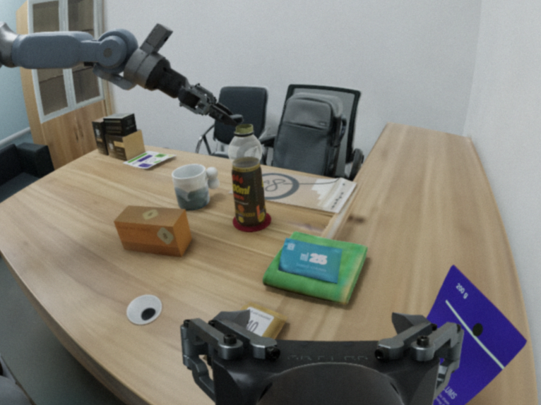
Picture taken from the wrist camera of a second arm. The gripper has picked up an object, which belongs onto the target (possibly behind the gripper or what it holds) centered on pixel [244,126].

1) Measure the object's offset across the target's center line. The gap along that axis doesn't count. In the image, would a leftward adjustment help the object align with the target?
No
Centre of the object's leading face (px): (233, 122)
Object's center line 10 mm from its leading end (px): (232, 117)
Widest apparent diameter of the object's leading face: 20 px
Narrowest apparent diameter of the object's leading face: 4 px
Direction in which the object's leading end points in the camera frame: [0.02, 0.88, 0.47]
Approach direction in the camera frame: [-0.03, 0.86, 0.52]
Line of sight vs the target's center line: 74.0°
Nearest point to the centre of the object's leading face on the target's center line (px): (244, 122)
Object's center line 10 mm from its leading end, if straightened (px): (233, 117)
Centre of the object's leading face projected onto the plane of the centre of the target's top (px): (233, 126)
